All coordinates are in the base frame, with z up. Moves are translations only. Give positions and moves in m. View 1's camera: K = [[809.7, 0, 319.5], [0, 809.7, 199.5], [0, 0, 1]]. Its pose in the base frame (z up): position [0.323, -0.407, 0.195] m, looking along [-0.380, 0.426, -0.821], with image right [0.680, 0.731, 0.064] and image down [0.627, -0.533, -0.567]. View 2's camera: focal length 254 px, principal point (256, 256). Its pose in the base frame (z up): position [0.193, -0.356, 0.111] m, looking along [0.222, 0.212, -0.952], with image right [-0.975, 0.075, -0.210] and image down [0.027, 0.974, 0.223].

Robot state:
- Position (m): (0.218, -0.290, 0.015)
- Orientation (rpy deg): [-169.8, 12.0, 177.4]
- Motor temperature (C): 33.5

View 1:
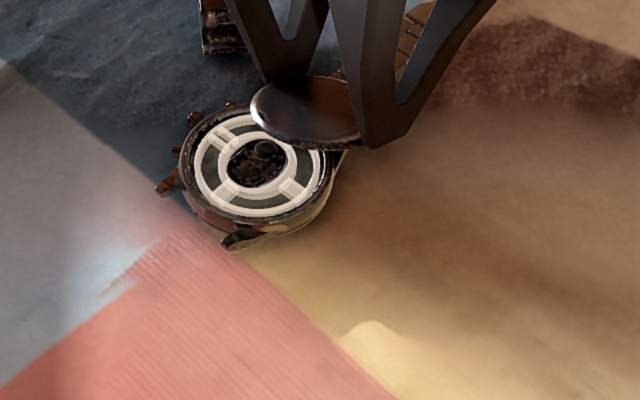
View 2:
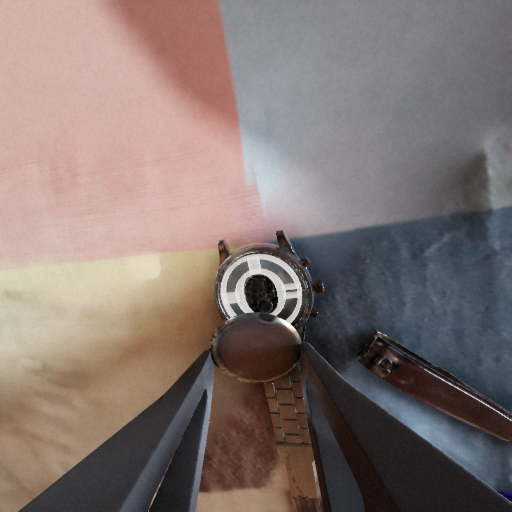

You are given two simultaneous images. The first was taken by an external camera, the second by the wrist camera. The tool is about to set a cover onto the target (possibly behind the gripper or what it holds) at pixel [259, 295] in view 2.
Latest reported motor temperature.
33.5 C
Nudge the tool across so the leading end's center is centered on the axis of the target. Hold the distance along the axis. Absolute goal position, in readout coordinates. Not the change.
(0.216, -0.311, 0.015)
